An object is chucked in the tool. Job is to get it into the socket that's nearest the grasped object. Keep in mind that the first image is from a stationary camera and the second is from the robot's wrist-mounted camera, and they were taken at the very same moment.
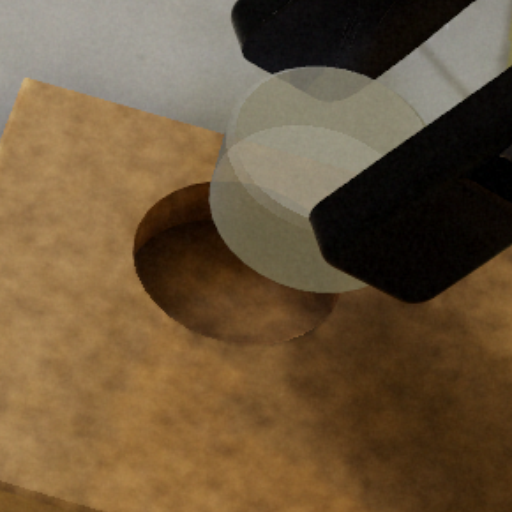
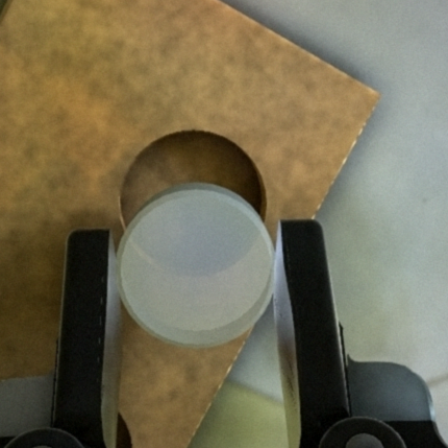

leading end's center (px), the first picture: (313, 207)
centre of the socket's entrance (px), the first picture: (238, 261)
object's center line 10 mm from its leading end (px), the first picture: (328, 159)
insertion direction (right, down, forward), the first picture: [-0.12, 0.64, 0.76]
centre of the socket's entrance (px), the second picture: (193, 204)
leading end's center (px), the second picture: (196, 257)
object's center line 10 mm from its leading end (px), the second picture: (196, 268)
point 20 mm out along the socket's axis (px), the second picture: (200, 220)
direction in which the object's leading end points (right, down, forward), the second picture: [-0.06, -0.19, 0.98]
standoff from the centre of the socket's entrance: 10 mm
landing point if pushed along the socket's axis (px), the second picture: (193, 248)
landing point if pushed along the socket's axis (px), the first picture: (298, 255)
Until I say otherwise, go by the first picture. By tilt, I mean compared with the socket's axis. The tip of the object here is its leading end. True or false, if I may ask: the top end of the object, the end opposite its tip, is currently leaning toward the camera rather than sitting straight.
True
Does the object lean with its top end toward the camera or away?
toward
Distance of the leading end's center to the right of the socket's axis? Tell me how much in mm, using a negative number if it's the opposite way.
7
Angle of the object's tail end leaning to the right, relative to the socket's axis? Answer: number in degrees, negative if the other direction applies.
1.1
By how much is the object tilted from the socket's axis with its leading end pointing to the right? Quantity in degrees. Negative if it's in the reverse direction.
-1.1
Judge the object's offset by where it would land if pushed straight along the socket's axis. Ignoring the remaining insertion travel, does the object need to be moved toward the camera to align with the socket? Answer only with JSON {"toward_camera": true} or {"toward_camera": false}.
{"toward_camera": true}
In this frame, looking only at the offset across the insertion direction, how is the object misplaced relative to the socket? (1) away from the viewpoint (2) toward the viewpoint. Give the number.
1
